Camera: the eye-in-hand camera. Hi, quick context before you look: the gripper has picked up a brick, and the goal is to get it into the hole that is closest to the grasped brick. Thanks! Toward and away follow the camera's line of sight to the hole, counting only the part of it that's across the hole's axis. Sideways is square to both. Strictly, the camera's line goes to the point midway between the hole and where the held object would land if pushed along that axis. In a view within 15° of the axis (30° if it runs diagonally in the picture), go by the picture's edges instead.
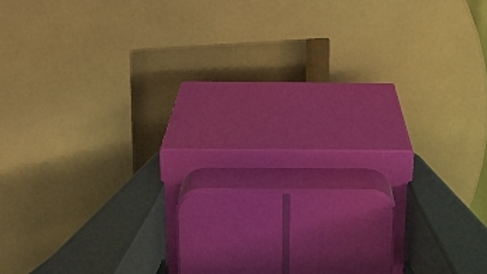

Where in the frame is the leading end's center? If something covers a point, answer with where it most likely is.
[287, 176]

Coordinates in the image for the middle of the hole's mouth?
[234, 140]

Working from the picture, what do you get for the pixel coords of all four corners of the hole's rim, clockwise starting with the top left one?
[129, 49], [329, 37], [328, 223], [135, 247]

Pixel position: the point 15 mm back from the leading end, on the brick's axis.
[286, 237]

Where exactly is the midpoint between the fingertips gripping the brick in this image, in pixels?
[287, 185]

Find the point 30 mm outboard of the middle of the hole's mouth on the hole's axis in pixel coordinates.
[277, 220]

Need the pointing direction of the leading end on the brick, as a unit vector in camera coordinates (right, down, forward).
[-0.02, -0.30, 0.95]

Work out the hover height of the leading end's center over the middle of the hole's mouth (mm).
9.6 mm

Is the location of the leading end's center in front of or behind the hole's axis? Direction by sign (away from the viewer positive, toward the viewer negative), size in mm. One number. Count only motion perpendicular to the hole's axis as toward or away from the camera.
5.7

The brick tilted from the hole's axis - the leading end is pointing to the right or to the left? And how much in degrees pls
right, 18 degrees

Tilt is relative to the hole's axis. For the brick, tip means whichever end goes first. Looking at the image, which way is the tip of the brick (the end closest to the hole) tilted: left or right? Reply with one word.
right

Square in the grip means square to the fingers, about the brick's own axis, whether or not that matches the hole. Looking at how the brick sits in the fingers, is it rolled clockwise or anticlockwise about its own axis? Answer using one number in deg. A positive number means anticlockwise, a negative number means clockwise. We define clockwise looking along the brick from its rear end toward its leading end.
0

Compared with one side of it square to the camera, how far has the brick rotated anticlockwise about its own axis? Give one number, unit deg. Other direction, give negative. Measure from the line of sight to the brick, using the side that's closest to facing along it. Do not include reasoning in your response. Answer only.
0

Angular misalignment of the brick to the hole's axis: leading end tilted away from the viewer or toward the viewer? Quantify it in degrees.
toward, 2 degrees

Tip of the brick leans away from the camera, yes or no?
No

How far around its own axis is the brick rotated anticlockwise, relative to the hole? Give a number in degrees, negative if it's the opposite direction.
1

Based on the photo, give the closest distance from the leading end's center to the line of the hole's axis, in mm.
7.1 mm
